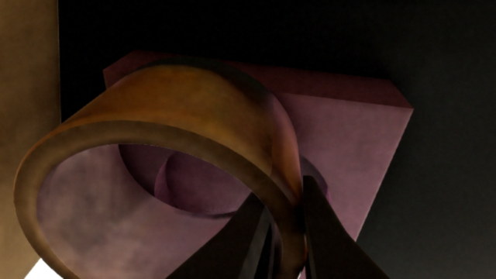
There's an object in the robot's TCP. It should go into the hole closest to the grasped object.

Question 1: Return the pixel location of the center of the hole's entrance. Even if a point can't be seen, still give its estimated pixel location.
(240, 209)
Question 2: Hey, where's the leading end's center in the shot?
(198, 154)
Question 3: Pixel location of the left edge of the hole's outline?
(154, 186)
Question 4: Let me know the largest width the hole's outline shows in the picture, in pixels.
178 px
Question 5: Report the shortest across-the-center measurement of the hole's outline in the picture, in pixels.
129 px
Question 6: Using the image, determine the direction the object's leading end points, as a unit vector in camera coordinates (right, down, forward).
[0.09, -0.52, 0.85]
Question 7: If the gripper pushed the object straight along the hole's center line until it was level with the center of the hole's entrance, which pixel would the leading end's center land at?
(199, 152)
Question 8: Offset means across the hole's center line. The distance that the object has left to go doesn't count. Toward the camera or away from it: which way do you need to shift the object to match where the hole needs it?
Away
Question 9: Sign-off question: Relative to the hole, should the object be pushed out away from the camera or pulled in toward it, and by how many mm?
Out away from the camera, 26.6 mm
